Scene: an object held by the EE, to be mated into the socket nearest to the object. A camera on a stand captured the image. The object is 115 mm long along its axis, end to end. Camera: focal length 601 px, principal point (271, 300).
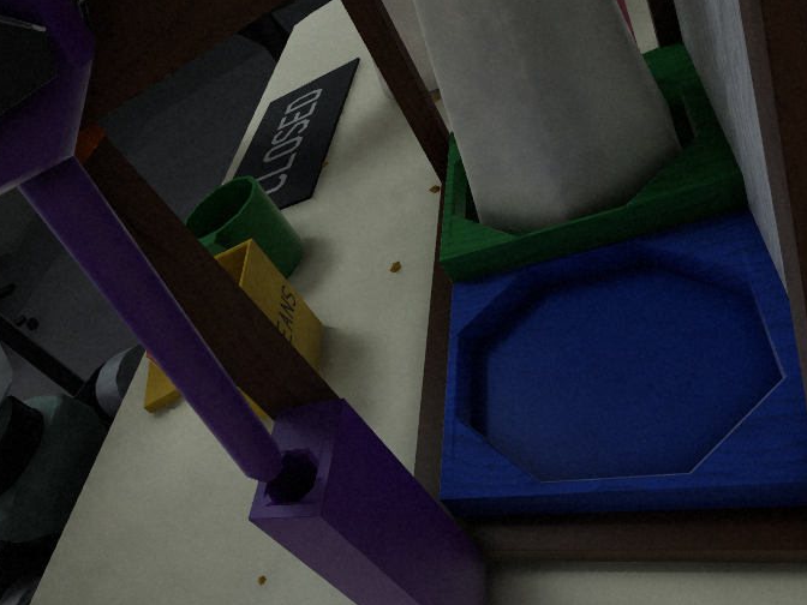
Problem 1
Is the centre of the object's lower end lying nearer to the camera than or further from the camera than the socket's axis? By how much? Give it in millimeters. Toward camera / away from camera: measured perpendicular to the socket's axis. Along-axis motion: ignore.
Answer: 2.5 mm further
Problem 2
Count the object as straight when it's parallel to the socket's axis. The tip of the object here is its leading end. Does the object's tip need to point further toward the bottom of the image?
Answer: No
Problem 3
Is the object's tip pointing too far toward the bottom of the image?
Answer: Yes
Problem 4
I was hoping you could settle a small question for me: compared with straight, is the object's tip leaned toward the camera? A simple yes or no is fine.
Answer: No
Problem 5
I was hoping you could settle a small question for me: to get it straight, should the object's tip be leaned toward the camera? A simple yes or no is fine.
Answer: Yes
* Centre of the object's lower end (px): (268, 468)
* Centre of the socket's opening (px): (292, 476)
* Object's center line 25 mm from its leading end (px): (217, 401)
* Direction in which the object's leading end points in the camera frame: [0.41, 0.71, 0.57]
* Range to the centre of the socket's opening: 14.3 cm
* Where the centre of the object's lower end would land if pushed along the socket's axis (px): (279, 479)
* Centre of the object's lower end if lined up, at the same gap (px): (280, 465)
